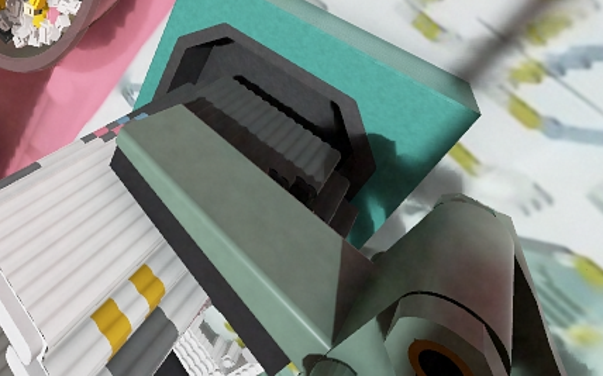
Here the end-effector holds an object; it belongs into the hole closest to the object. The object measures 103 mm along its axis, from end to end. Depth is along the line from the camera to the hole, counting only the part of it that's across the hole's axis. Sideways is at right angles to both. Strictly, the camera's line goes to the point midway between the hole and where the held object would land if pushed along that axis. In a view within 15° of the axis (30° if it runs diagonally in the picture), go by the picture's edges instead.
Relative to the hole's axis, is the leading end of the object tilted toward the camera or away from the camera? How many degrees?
Toward, 3 deg

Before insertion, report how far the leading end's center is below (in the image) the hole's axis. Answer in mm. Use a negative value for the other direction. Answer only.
11.0

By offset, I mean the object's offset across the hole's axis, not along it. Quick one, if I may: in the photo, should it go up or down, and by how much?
Up, 11.0 mm

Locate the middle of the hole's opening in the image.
[242, 130]

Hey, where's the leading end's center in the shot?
[244, 168]

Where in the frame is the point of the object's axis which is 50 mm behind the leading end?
[171, 243]

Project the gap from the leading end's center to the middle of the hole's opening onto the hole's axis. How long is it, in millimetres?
7.4 mm

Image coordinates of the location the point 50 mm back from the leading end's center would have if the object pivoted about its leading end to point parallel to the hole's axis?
[177, 241]
